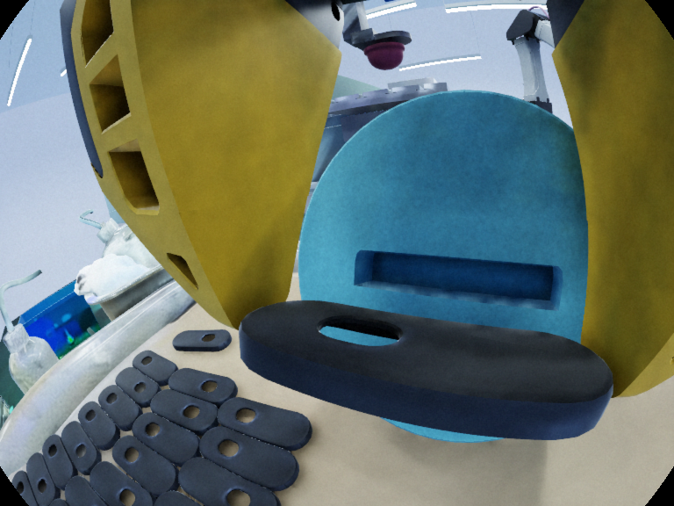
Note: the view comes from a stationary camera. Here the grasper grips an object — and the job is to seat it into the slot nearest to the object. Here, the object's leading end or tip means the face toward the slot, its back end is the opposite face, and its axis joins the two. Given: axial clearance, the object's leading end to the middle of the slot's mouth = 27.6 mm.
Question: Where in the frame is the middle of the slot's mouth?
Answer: (452, 278)
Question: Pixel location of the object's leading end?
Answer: (431, 329)
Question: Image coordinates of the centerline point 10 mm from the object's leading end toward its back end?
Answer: (422, 357)
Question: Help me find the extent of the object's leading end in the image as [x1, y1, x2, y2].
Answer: [314, 299, 552, 355]
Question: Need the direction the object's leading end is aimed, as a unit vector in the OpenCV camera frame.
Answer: [0.42, -0.09, 0.90]
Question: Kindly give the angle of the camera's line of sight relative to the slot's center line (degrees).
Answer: 12 deg
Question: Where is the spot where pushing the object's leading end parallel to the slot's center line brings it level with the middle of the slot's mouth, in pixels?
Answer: (457, 296)
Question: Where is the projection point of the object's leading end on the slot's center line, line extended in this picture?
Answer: (424, 301)
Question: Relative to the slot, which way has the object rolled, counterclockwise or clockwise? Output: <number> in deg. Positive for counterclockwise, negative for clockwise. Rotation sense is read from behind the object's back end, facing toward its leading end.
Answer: -2
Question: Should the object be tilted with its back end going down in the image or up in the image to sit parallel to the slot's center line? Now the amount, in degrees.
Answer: Up, 3 deg
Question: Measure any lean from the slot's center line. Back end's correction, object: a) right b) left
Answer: b
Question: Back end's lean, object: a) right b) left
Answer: a
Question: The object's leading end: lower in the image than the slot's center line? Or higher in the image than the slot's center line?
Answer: Lower
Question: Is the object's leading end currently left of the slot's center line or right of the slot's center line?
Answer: Right
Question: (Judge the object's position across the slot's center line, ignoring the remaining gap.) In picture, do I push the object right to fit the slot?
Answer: No
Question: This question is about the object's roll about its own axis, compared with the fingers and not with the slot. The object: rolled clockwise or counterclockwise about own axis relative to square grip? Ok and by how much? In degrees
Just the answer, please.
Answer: Counterclockwise, 1 deg
